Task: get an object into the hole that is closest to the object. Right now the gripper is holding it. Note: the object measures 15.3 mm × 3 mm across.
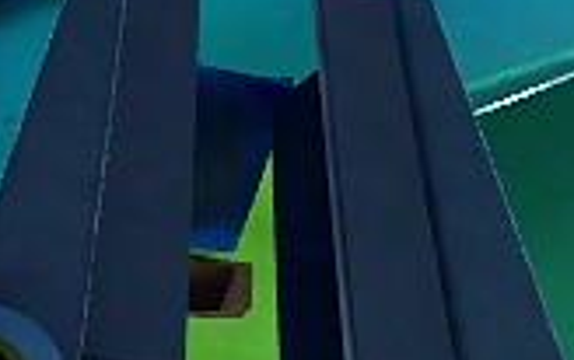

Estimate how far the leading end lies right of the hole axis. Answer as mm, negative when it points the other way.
+0.5
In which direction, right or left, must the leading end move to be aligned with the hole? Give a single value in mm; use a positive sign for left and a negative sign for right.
+0.5
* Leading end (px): (174, 238)
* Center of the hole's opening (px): (159, 279)
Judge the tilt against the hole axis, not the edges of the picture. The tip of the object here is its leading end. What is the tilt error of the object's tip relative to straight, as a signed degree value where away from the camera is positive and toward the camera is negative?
-13°
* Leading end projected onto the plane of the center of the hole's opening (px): (171, 252)
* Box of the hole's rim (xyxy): [81, 245, 235, 310]
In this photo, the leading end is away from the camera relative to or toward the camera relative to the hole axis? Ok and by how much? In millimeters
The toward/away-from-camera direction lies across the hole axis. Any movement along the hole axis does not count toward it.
Away, 4.2 mm
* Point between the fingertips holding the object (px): (237, 49)
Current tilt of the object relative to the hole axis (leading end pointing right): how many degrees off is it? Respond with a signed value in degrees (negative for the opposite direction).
-1
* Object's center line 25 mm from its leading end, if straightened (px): (208, 121)
